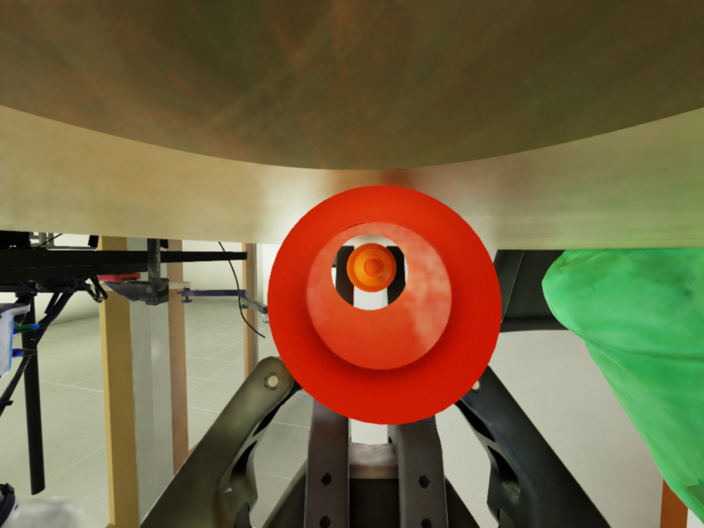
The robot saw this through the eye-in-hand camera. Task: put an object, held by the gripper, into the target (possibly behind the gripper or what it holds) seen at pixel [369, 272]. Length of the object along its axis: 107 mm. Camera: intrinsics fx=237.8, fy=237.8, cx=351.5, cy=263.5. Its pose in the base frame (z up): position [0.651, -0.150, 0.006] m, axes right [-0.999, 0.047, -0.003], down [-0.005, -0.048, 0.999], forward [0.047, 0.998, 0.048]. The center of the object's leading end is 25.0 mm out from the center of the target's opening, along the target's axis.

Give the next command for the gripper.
Tilt the object's tail end 4° toward the top of the picture, pivoting on its leading end. Move the object 2.1 mm to the left. Then guide it straight in.

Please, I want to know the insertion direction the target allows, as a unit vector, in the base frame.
[0.00, -1.00, -0.01]

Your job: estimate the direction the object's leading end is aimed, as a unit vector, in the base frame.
[-0.01, -1.00, -0.08]

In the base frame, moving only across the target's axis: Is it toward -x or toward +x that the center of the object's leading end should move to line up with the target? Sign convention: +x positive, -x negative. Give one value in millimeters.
2.1

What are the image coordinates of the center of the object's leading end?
[374, 266]

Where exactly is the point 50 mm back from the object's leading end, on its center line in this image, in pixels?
[368, 268]

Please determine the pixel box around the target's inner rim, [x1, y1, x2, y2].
[332, 234, 407, 309]

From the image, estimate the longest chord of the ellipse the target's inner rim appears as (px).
76 px

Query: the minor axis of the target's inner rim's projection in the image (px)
75 px

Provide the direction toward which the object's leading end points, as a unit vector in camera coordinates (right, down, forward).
[-0.03, -0.03, -1.00]

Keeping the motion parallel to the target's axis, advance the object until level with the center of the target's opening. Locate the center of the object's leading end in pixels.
[382, 274]

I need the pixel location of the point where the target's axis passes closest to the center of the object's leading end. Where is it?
[367, 265]
